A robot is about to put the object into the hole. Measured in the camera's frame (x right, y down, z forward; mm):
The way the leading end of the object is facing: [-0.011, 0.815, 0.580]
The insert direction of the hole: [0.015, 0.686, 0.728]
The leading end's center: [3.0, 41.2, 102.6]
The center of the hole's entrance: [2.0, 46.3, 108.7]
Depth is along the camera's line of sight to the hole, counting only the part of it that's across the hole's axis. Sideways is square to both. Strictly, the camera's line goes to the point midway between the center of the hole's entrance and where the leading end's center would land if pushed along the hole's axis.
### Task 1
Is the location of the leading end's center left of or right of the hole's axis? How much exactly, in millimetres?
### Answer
right, 1.1 mm
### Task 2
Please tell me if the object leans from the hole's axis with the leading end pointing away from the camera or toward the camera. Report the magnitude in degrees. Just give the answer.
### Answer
toward, 11°
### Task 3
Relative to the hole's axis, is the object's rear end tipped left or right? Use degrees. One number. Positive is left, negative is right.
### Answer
-1
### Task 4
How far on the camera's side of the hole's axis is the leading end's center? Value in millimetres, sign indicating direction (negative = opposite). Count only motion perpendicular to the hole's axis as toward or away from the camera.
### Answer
0.5
